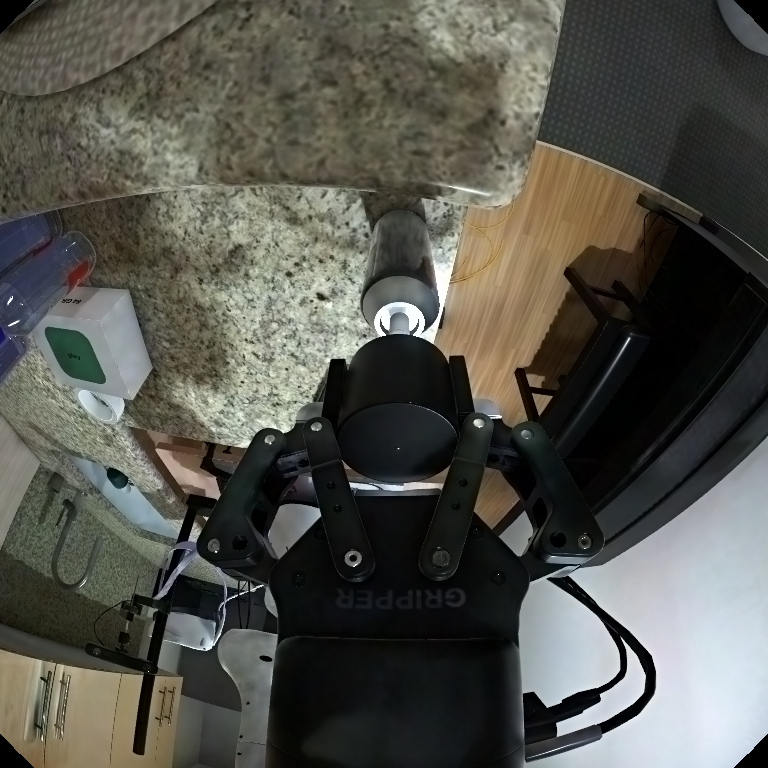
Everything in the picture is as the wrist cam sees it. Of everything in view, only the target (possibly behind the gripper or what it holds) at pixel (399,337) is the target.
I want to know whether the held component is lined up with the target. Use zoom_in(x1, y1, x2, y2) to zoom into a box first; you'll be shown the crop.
zoom_in(340, 310, 490, 460)
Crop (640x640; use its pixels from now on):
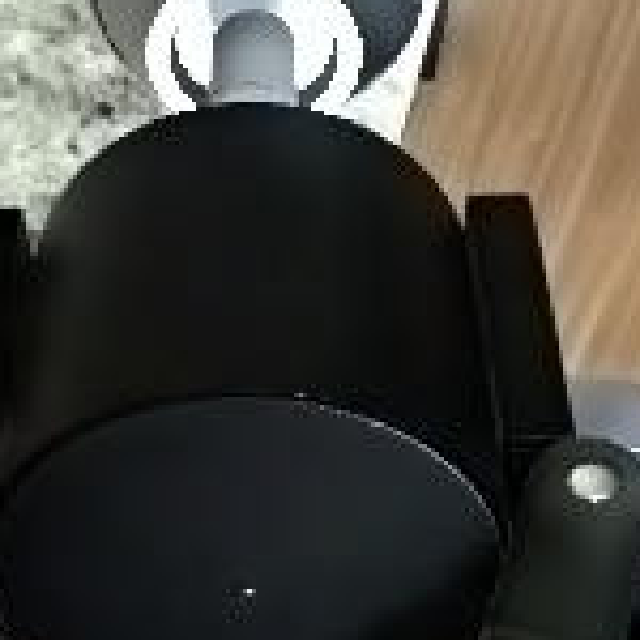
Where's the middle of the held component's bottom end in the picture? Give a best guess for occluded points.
(253, 287)
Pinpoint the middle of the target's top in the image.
(252, 117)
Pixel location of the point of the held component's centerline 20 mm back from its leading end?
(250, 402)
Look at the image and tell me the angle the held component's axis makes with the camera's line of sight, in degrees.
38
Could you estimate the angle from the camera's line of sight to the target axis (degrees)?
38
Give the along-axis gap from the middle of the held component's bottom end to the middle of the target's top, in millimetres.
32.2
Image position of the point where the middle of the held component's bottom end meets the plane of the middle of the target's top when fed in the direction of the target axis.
(256, 120)
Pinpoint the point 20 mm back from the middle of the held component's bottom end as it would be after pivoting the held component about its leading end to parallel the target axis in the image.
(251, 415)
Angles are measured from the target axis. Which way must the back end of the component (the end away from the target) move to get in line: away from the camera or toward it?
Away from the camera
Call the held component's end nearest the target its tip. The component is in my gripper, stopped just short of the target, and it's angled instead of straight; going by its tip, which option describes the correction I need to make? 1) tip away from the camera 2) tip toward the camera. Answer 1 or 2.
2
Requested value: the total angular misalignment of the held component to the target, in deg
6
